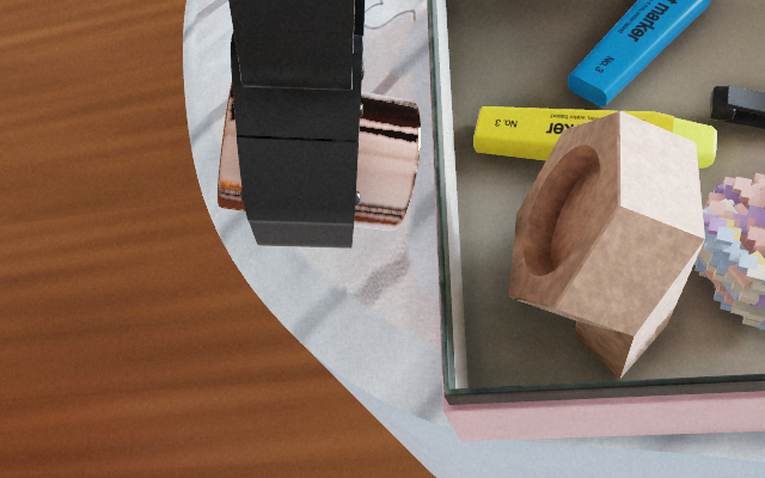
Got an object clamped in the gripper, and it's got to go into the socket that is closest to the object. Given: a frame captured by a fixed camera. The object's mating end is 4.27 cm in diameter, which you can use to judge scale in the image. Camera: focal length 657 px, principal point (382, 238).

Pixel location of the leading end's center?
(403, 166)
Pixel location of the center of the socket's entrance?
(558, 210)
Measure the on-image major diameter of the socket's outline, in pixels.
141 px
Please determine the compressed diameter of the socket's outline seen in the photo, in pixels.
57 px
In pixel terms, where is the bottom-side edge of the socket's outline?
(532, 274)
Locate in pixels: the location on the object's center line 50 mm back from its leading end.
(249, 142)
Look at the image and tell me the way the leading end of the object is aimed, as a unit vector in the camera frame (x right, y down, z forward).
[0.97, 0.13, 0.20]
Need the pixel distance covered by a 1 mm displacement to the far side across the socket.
1.2
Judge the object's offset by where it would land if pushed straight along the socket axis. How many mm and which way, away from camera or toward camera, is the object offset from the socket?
6.6 mm away from the camera.
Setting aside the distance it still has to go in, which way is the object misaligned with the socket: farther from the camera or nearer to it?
Farther
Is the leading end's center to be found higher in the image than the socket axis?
no
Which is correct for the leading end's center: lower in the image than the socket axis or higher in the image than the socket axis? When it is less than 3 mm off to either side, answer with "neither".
lower
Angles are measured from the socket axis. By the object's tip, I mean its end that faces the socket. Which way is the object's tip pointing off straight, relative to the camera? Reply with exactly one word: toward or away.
away
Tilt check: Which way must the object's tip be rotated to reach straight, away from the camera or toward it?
The tip must be rotated 3° toward the camera.
